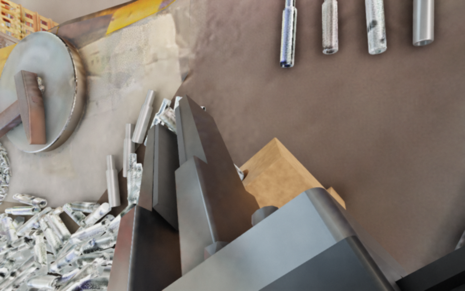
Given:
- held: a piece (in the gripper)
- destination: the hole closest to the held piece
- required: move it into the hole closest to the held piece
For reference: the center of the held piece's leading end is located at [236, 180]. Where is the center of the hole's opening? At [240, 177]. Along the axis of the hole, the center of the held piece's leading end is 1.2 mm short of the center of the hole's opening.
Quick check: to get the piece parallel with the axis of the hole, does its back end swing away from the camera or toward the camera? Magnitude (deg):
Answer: 5.8° away
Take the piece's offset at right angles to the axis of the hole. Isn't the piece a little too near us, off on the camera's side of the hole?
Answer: Yes
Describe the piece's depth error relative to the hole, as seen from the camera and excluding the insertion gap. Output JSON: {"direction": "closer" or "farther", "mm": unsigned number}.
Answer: {"direction": "closer", "mm": 2.7}
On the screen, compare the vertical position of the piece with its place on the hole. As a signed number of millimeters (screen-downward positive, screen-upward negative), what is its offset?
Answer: +2.2 mm
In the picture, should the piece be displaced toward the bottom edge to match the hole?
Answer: No
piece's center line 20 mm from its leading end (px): [204, 150]
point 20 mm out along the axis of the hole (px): [208, 147]
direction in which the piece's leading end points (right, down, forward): [0.67, 0.67, 0.31]
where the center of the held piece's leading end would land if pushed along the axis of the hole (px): [238, 182]
